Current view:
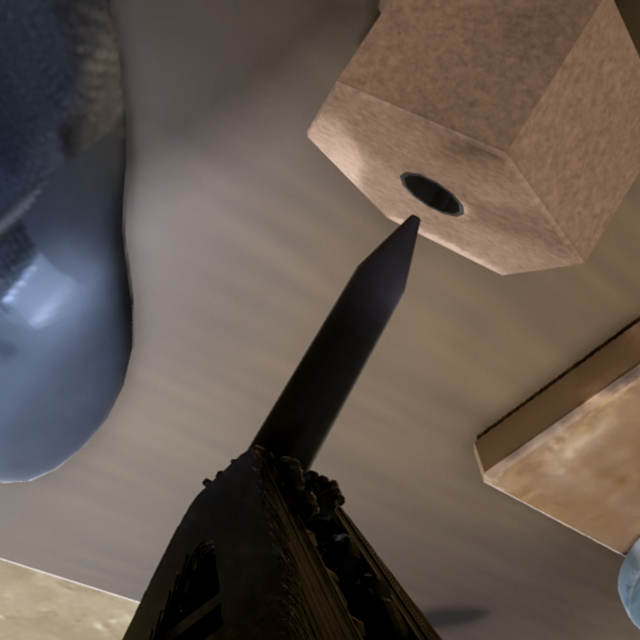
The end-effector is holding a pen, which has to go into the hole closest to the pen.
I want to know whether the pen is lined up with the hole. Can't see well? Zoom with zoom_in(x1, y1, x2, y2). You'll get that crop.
zoom_in(290, 150, 550, 410)
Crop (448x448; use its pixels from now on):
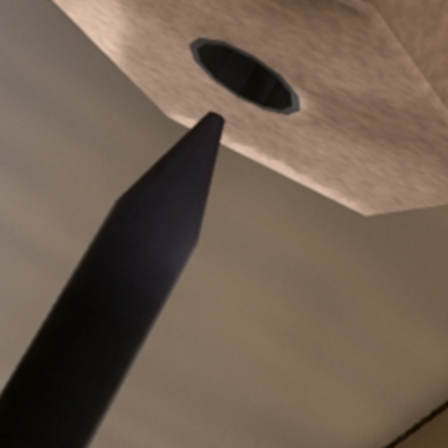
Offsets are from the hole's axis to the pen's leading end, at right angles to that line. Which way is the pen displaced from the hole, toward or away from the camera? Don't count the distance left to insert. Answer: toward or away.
toward
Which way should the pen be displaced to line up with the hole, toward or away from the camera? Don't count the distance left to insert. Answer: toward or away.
away
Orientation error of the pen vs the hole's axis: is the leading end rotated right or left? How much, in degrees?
3° left
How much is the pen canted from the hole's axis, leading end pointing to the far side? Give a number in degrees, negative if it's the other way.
8
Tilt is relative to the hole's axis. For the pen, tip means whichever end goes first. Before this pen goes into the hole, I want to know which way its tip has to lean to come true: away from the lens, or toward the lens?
Toward the lens
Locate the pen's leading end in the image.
(216, 117)
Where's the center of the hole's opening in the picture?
(244, 77)
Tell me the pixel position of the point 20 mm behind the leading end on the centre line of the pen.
(119, 286)
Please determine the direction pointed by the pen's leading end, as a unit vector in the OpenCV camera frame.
[0.49, -0.84, 0.23]
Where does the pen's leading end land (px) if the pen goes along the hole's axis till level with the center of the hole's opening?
(247, 68)
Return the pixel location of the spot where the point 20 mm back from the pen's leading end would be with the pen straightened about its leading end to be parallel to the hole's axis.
(108, 286)
